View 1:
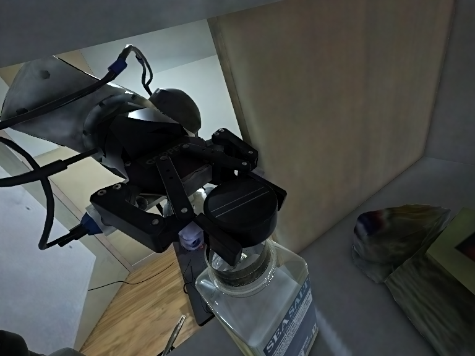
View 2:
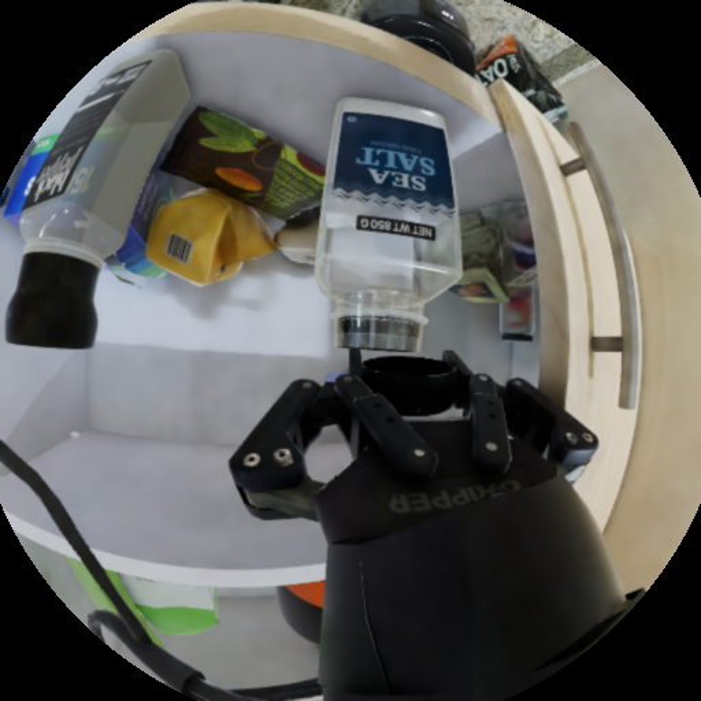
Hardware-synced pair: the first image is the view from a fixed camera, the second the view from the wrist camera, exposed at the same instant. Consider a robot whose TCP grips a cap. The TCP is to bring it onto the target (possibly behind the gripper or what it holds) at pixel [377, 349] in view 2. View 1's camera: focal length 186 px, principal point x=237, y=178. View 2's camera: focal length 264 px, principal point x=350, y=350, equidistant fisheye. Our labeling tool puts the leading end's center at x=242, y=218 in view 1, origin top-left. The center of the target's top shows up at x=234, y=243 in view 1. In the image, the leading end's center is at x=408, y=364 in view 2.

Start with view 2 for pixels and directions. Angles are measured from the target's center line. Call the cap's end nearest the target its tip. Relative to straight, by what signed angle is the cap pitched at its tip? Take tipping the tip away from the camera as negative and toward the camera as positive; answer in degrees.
+10°

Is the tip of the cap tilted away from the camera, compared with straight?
No

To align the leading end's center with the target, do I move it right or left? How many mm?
18.3 mm left

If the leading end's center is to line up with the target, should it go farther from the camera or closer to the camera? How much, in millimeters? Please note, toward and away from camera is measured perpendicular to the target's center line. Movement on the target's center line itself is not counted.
1.1 mm farther

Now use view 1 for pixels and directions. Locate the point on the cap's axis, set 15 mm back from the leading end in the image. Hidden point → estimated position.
x=240, y=204

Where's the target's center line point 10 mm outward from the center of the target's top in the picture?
x=230, y=233

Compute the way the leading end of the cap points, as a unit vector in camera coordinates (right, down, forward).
[0.12, 0.82, 0.56]

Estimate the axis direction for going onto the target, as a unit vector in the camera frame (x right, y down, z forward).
[0.29, 0.83, 0.49]

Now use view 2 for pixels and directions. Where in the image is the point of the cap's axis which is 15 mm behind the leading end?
x=407, y=390

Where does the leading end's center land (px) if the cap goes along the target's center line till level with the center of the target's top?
x=409, y=351

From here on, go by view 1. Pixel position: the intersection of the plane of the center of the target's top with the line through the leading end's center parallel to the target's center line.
x=244, y=224
